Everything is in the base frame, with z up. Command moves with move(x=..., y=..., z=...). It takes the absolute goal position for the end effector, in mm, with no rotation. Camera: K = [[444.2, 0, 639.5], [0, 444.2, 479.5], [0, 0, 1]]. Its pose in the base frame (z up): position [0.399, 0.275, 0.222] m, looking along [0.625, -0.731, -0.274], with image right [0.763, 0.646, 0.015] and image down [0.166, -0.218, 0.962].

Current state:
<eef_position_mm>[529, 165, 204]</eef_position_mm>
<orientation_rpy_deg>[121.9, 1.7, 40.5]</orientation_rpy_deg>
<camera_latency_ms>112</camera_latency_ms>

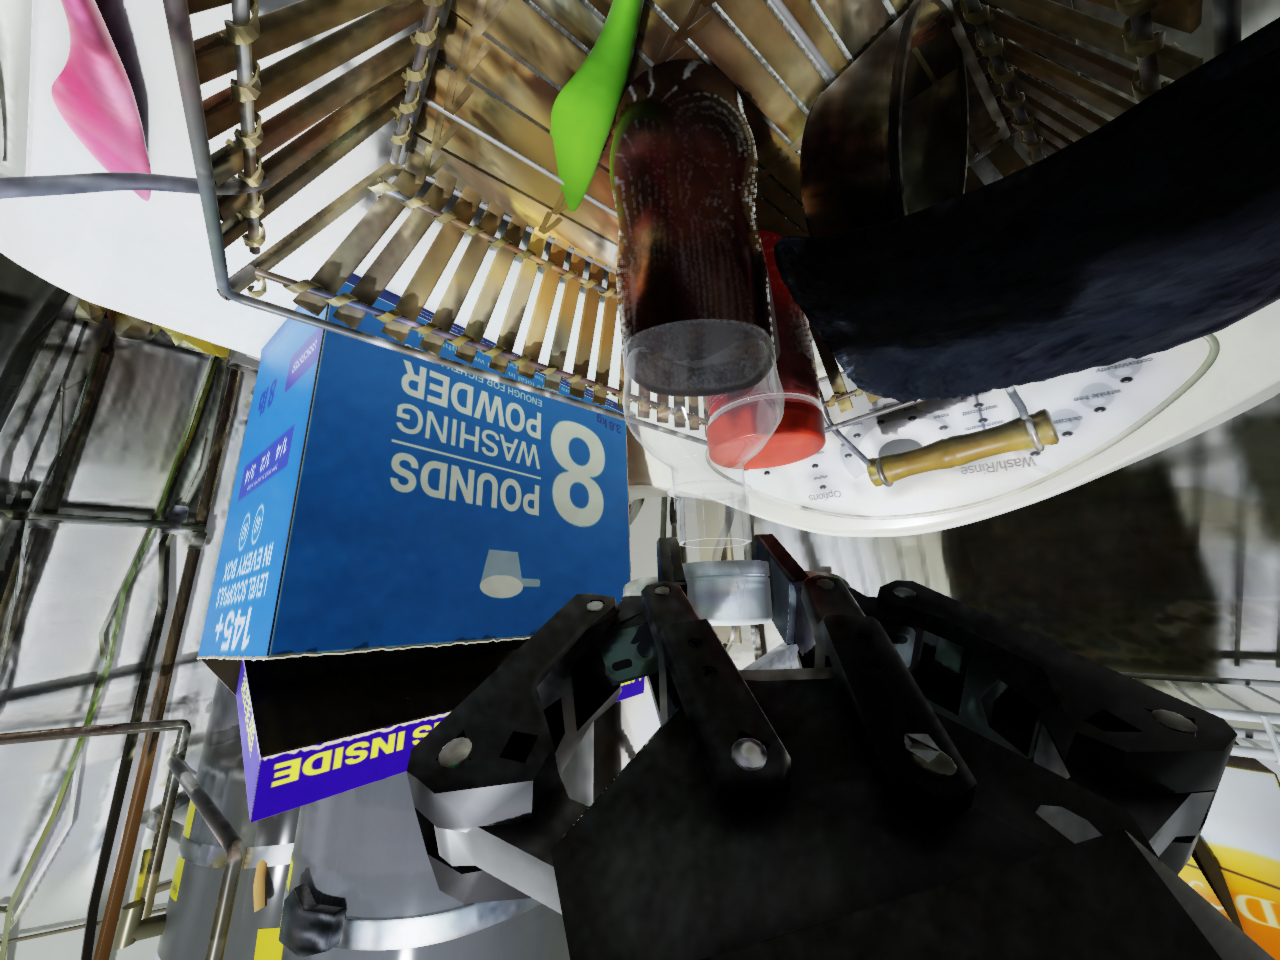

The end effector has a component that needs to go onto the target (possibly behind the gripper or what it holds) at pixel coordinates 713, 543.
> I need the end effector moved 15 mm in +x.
move(x=544, y=165, z=204)
